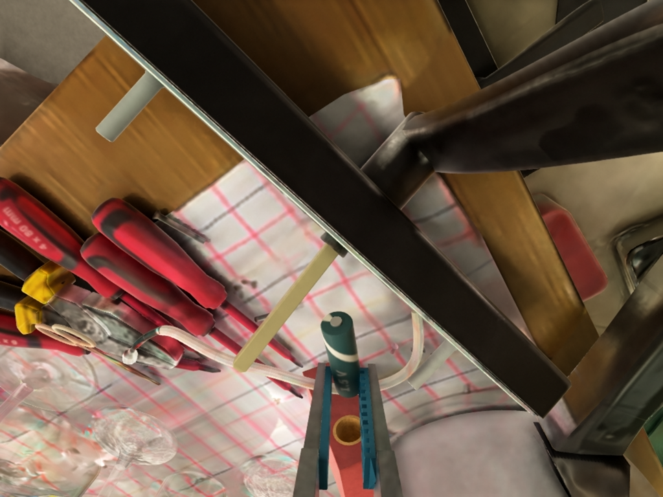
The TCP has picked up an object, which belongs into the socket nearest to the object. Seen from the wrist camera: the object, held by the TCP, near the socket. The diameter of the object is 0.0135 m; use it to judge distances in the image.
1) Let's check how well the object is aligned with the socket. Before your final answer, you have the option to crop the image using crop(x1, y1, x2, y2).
crop(260, 250, 500, 490)
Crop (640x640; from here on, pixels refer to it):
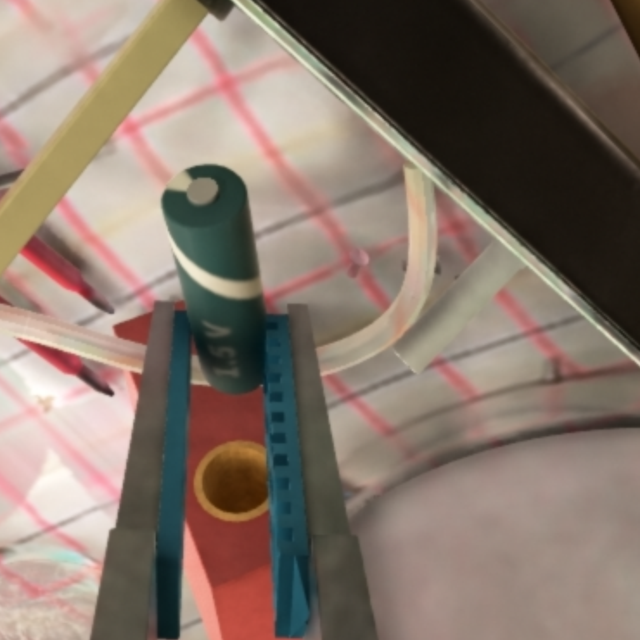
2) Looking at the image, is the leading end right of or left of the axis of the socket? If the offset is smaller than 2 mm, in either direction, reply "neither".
right
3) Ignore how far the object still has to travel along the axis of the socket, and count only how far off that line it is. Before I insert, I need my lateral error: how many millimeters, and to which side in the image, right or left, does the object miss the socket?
4 mm, right
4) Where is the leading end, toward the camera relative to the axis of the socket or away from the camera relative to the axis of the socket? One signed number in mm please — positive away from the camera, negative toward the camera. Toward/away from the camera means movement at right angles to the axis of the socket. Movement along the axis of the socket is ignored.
-3
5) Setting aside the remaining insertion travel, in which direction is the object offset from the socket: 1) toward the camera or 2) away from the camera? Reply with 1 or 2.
1
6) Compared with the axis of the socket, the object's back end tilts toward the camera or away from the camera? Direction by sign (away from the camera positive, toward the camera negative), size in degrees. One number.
-10
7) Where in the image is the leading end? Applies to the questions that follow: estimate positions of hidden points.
[237, 361]
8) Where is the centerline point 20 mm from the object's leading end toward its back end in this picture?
[224, 296]
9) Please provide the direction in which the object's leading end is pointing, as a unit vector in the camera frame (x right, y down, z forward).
[0.14, 0.79, 0.60]
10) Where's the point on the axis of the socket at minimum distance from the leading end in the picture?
[214, 353]
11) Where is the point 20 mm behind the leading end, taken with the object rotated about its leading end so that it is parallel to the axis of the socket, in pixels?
[223, 280]
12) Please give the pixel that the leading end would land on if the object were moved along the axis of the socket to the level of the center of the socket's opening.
[259, 488]
